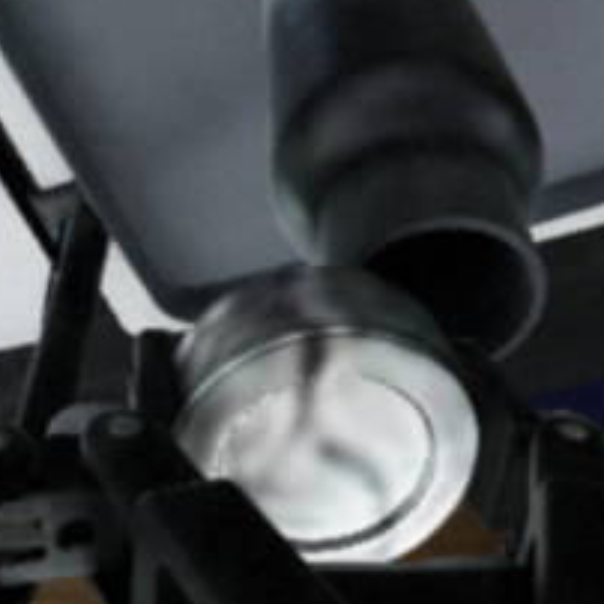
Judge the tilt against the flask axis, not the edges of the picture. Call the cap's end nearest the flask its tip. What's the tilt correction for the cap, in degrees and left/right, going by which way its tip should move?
8.3° right

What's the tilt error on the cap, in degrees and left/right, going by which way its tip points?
8.3° left

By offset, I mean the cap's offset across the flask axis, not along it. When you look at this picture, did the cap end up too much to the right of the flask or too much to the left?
left

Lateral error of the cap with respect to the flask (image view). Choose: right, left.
Left

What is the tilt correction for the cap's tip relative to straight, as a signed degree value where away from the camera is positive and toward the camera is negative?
-14.6°

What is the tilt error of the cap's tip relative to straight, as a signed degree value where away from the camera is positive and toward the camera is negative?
+14.6°
